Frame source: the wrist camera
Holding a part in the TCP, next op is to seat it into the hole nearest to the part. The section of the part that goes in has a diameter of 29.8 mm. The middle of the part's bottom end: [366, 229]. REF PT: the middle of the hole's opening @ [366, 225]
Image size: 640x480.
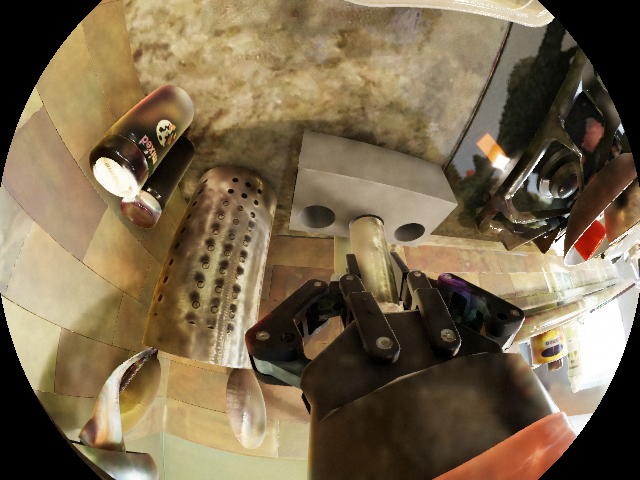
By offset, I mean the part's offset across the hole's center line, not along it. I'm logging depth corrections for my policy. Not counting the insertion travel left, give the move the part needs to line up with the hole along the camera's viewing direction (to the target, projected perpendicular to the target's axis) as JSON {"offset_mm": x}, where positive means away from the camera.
{"offset_mm": 4.1}
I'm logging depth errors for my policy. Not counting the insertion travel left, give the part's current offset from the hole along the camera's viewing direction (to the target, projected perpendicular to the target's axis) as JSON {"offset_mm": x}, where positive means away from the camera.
{"offset_mm": -4.1}
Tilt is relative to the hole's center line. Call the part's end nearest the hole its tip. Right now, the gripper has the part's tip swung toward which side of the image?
Left
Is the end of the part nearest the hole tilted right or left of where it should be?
left
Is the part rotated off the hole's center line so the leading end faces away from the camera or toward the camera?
Away
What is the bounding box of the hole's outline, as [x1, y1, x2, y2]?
[349, 214, 384, 235]
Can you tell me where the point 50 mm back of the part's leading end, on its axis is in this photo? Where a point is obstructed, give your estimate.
[374, 277]
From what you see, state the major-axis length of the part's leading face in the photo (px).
34 px
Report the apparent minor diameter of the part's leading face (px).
24 px
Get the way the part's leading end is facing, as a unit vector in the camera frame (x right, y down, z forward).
[0.03, -0.72, 0.69]
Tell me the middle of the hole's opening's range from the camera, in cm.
20.2 cm
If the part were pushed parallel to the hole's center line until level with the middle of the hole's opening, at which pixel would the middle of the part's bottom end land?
[366, 222]
